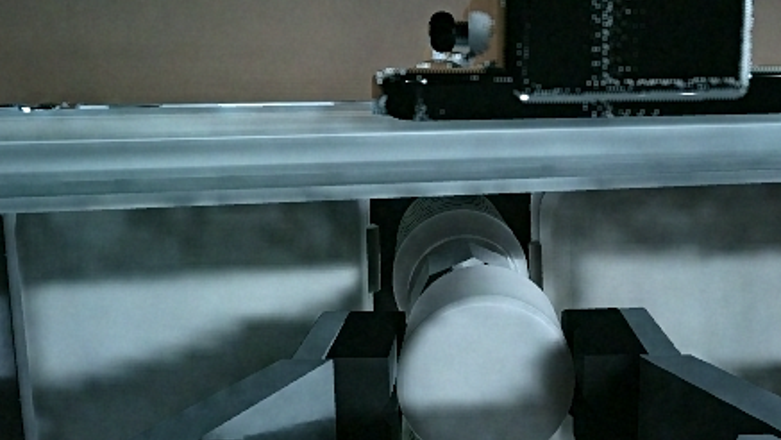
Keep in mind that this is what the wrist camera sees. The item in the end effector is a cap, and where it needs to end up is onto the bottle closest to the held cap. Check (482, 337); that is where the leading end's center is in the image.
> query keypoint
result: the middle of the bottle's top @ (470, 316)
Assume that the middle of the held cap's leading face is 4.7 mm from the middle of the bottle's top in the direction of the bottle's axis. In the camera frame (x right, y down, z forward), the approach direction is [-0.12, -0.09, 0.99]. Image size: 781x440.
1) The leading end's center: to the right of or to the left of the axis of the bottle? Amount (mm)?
right, 1.2 mm
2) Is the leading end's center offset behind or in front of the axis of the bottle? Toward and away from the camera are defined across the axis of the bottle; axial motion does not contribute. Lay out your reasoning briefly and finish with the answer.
Leading end at (482, 337), bottle at (470, 316)
Gap along the axis ≈ 4.7 mm
Pushed straight on, it lands at (479, 325)
Its miss has a component of 10.9 px away from the viewer
Scale that way ≈ 4.68 px/mm
Offset = 10.9 / 4.68 = 2.3 mm
Final answer: behind
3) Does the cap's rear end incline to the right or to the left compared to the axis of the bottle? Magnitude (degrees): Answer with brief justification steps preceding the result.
Leading end at (482, 337)
10 mm back along its center line: (484, 370)
If it were straight, that would be at (491, 368)
The difference has a component of 6.4 px to the left
At about 5.88 px/mm, that's 6.4 / 5.88 = 1.1 mm
Its rear end leans asin(1.1 / 10) = 6° that way, so its leading end points to the right
Final answer: left, 6°
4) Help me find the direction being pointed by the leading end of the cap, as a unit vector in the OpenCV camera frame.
[-0.01, -0.11, 0.99]
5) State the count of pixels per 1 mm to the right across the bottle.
5.0
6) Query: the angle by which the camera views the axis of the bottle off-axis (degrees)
28°
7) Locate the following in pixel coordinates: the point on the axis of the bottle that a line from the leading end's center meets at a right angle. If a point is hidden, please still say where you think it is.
(473, 328)
